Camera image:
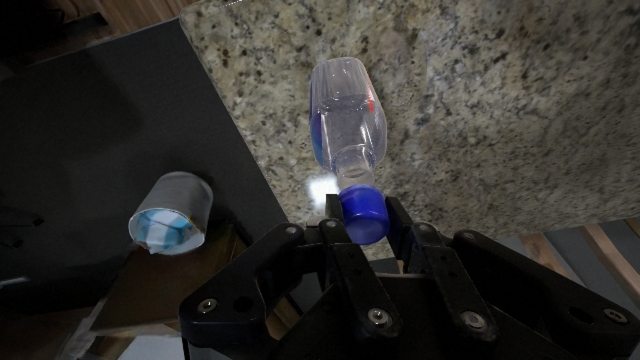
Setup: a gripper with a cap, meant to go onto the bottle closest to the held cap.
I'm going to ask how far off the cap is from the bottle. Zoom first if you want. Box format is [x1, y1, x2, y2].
[310, 140, 410, 240]
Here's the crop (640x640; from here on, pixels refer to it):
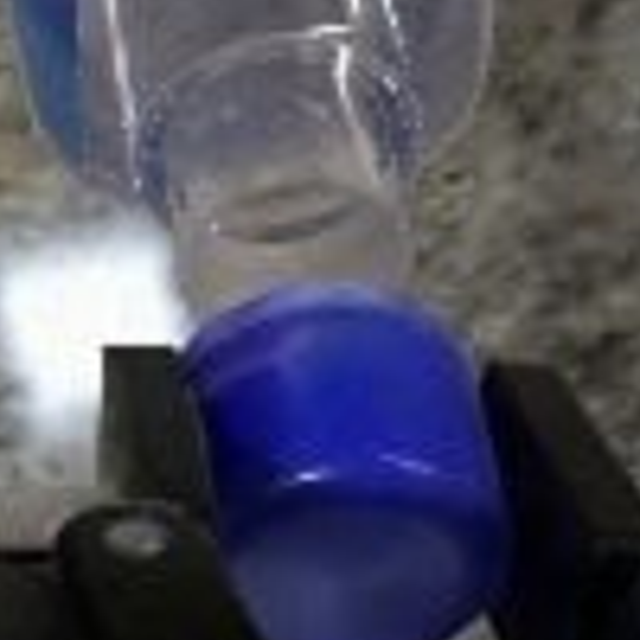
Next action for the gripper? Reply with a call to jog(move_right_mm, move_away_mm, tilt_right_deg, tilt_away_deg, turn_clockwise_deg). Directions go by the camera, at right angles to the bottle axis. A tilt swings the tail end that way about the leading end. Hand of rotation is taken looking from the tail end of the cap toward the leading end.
jog(0.4, -2.4, 0, 1, 0)
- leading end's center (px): [316, 398]
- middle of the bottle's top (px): [296, 267]
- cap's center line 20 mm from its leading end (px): [342, 555]
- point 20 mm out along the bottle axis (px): [320, 403]
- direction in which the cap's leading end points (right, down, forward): [0.00, -0.64, 0.77]
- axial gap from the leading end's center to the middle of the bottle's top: 17.0 mm
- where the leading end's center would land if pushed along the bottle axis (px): [295, 284]
